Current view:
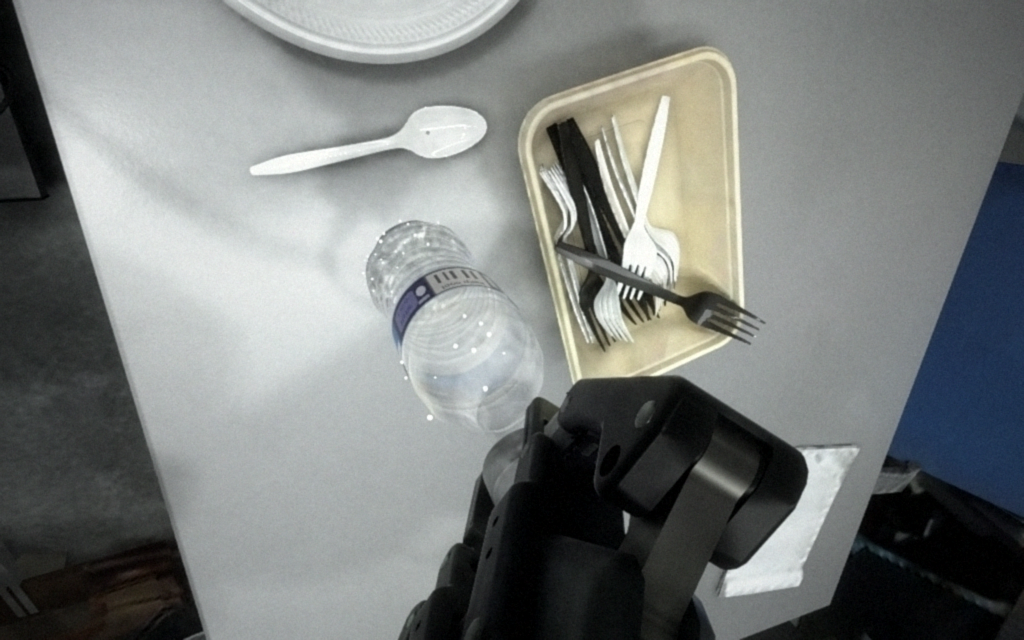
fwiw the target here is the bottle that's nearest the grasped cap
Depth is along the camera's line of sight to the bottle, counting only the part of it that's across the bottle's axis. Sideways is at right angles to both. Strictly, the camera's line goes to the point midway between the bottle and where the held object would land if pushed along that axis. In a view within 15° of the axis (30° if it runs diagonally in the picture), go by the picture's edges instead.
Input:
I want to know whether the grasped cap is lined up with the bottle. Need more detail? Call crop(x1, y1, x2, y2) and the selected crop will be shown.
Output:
crop(440, 360, 610, 530)
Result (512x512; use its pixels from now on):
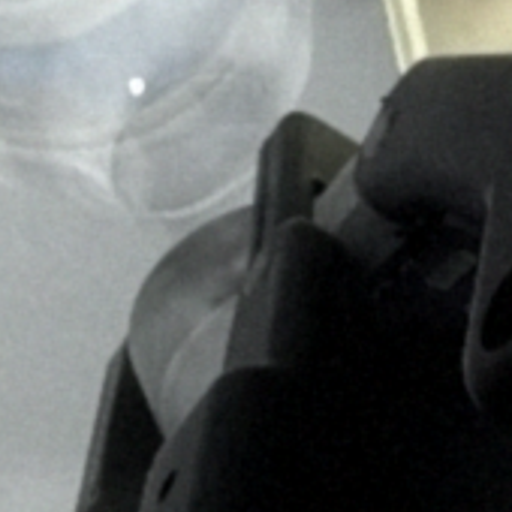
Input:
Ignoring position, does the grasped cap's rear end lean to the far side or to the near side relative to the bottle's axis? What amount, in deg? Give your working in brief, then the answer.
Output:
Leading end at (249, 301)
10 mm back along its center line: (282, 363)
If it were straight, that would be at (283, 358)
The difference has a component of 3.7 px to the far side
At about 6.63 px/mm, that's 3.7 / 6.63 = 0.6 mm
Its rear end leans asin(0.6 / 10) = 3° that way, so its leading end points to the near side
So: Far side, 3 degrees
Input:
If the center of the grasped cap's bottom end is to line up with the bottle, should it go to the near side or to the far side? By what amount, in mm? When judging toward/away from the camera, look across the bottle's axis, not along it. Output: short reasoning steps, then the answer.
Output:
Leading end at (249, 301), bottle at (224, 190)
Gap along the axis ≈ 23.0 mm
Pushed straight on, it lands at (183, 188)
Its miss has a component of 23.6 px to the near side
Scale that way ≈ 6.16 px/mm
Offset = 23.6 / 6.16 = 3.8 mm
So: Far side, 3.8 mm
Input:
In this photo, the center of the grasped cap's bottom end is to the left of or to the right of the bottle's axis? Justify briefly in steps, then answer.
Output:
Leading end at (249, 301), bottle at (224, 190)
Gap along the axis ≈ 23.0 mm
Pushed straight on, it lands at (183, 188)
Its miss has a component of 34.3 px left
Scale that way ≈ 7.99 px/mm
Offset = 34.3 / 7.99 = 4.3 mm
So: Left
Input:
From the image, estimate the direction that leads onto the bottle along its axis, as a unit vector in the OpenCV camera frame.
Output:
[-0.34, -0.40, 0.85]
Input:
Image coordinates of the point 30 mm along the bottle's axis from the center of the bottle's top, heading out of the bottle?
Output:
(318, 340)
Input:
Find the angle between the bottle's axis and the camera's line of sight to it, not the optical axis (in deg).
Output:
40 degrees
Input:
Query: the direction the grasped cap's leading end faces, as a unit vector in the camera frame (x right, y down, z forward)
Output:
[-0.33, -0.46, 0.82]
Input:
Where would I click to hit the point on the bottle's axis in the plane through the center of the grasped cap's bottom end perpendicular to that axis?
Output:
(294, 302)
